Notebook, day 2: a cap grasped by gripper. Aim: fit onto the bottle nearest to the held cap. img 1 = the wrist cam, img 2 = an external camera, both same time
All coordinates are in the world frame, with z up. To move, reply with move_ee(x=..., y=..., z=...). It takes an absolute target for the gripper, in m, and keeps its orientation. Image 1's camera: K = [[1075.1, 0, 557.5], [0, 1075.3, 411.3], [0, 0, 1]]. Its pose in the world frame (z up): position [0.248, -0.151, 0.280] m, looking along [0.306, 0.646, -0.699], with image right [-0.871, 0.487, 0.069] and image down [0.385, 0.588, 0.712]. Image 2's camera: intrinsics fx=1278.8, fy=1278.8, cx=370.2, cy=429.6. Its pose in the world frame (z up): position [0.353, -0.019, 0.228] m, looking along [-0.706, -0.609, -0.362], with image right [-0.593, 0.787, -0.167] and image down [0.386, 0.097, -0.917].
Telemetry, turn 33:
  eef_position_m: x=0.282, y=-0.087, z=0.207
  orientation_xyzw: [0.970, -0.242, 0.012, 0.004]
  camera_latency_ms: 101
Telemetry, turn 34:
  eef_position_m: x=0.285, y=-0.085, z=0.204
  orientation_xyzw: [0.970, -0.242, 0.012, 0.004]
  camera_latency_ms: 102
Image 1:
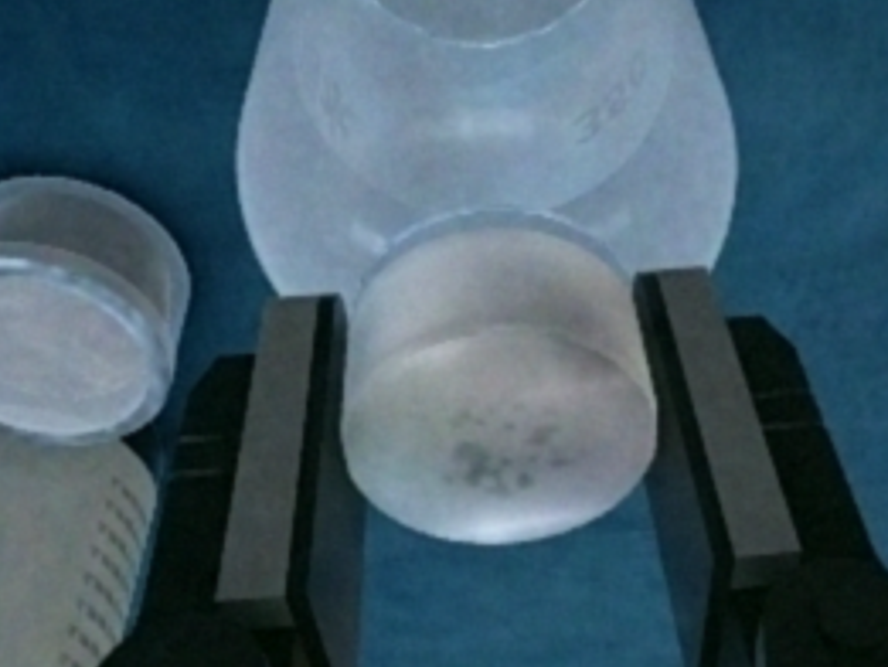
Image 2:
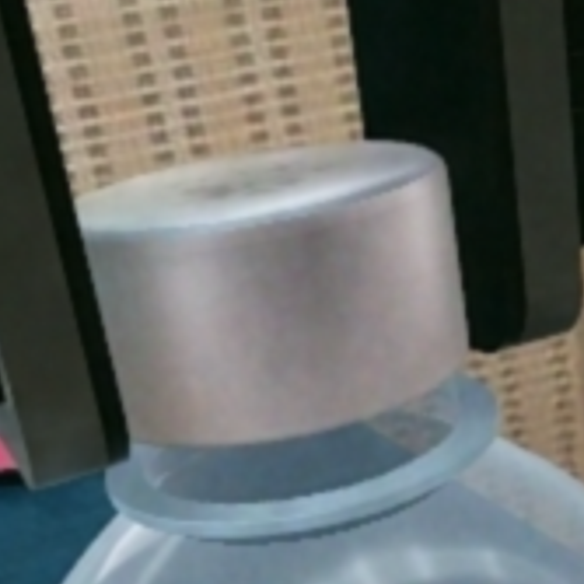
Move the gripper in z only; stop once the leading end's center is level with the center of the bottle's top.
move_ee(x=0.285, y=-0.085, z=0.199)
